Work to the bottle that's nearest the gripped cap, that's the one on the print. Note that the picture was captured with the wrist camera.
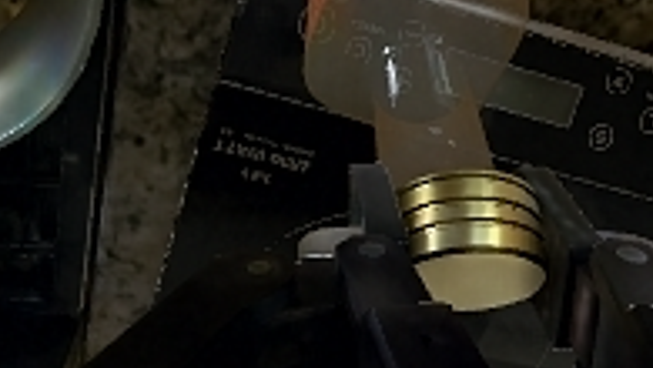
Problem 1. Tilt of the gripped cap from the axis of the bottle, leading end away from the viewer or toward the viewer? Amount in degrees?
21 deg toward
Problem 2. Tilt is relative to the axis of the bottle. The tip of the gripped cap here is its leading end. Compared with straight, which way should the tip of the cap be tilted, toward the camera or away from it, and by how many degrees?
Away from the camera, 21°
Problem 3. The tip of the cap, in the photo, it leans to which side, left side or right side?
right
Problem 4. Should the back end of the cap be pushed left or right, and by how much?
Right, 4°
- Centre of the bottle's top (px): (438, 191)
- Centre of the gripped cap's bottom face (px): (458, 206)
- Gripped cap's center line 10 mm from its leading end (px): (464, 252)
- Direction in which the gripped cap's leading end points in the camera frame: [0.01, -0.82, 0.58]
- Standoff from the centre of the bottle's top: 6 mm
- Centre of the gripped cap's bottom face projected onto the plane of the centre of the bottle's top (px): (455, 189)
